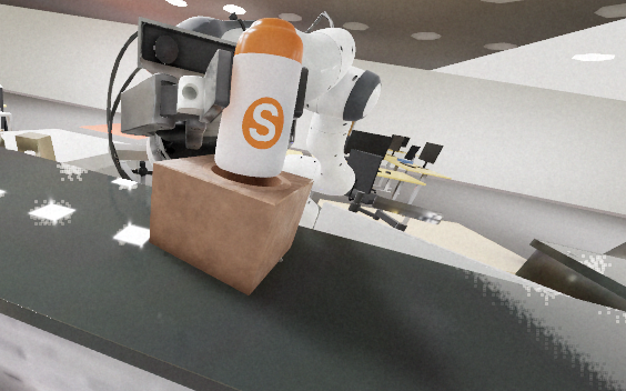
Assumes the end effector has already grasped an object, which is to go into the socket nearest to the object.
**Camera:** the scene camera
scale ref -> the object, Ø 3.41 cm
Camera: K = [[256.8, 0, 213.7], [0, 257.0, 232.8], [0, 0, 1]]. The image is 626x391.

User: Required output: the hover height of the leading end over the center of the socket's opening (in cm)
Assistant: 0.3 cm
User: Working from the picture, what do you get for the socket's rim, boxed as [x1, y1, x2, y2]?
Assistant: [211, 164, 282, 186]
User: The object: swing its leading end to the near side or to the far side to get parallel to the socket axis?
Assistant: Far side
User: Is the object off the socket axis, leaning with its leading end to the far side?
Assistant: No
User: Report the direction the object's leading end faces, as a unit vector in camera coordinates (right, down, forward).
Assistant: [-0.13, 0.90, 0.42]
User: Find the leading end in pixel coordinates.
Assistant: (247, 170)
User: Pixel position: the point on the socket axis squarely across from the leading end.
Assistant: (247, 168)
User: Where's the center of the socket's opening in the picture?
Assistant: (246, 174)
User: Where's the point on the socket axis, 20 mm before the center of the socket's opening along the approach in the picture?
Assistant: (255, 134)
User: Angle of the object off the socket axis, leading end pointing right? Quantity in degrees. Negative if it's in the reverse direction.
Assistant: +2
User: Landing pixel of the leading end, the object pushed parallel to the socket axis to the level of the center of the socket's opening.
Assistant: (245, 176)
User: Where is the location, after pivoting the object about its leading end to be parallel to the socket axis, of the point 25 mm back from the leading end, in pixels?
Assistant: (259, 116)
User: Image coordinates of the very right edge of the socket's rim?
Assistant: (282, 181)
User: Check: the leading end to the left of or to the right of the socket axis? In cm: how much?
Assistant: 0.0 cm
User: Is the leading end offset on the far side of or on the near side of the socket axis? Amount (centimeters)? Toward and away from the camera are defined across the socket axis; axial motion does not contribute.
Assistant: Unclear from this view: probably between 1.4 cm to the near side and 0.3 cm to the near side. I'd look again from closer, or from another side.
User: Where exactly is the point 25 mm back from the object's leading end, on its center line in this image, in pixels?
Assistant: (257, 116)
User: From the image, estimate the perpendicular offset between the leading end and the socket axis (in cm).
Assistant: 0.5 cm
